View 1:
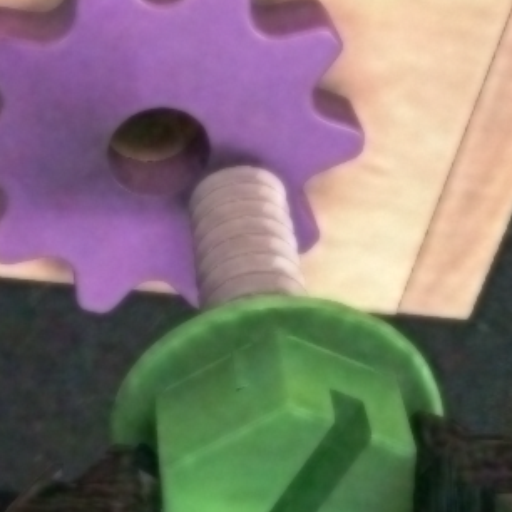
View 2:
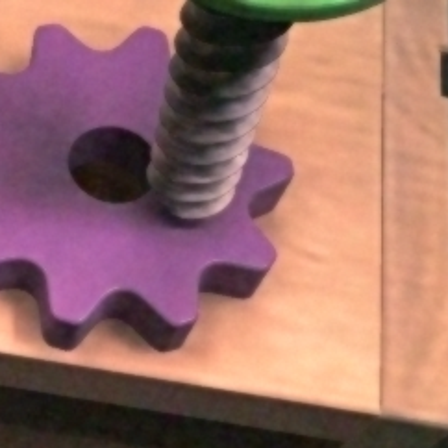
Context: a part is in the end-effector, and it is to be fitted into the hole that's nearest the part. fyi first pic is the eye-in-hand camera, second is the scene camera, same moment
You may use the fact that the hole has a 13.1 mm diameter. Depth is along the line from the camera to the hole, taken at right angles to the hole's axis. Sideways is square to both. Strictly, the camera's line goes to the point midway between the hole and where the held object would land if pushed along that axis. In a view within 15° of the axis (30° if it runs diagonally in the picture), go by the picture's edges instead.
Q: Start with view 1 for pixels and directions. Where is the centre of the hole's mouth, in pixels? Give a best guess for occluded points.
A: x=158, y=153

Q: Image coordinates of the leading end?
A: x=241, y=196

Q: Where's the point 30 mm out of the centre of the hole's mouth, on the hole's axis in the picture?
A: x=191, y=295

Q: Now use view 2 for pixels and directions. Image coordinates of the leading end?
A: x=194, y=188

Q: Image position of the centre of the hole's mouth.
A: x=113, y=163

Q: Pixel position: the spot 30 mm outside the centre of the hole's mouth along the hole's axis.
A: x=161, y=7

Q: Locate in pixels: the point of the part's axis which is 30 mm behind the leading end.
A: x=241, y=24

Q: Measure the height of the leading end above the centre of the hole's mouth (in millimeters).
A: 2 mm

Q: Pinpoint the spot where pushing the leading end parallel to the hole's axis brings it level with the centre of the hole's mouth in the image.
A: x=189, y=198

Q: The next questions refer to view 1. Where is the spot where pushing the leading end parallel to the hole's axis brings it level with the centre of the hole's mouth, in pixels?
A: x=238, y=186

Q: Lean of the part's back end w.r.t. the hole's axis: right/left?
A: Left

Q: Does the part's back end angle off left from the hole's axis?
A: Yes

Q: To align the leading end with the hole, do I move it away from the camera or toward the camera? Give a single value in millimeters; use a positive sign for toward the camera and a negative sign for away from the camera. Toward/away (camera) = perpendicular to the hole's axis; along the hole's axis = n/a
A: 8

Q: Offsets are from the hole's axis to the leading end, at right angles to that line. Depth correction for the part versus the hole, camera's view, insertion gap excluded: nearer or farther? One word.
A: nearer

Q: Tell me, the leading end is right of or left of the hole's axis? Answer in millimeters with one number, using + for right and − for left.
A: 9

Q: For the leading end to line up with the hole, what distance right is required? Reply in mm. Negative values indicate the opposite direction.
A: -9

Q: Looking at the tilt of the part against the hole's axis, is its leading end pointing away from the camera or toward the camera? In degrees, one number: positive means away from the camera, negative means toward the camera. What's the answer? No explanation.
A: 4

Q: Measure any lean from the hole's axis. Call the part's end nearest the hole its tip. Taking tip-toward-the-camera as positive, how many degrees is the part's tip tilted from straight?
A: -4 degrees

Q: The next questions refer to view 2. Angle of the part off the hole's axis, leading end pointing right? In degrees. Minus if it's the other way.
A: 5

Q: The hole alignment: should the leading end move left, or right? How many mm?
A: Left, 12 mm

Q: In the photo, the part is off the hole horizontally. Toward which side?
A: The right side
